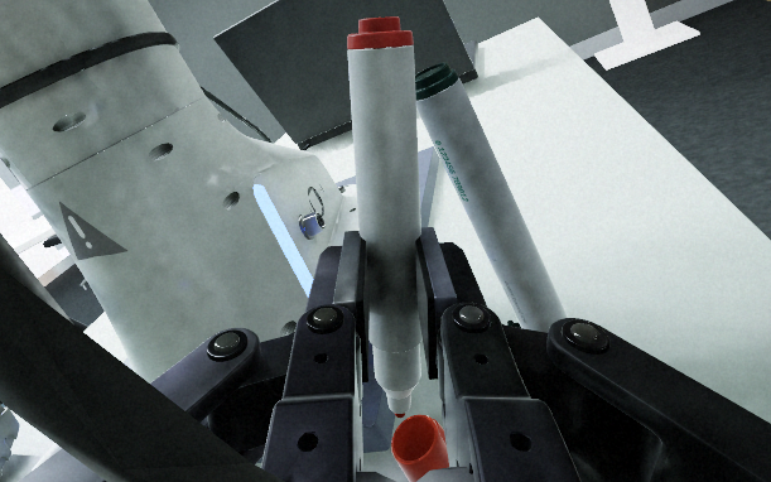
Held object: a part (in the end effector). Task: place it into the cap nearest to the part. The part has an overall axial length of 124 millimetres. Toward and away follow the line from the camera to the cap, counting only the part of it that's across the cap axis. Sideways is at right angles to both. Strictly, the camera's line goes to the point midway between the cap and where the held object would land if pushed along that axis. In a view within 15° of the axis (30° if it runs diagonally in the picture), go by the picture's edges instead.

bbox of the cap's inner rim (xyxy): [393, 416, 434, 461]

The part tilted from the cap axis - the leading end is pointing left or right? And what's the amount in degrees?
23° left
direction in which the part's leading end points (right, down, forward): [0.06, 0.97, 0.22]
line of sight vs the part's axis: 45°
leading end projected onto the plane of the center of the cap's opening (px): (413, 437)
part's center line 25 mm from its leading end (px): (396, 348)
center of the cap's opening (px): (414, 438)
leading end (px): (400, 415)
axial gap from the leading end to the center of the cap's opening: 10 mm
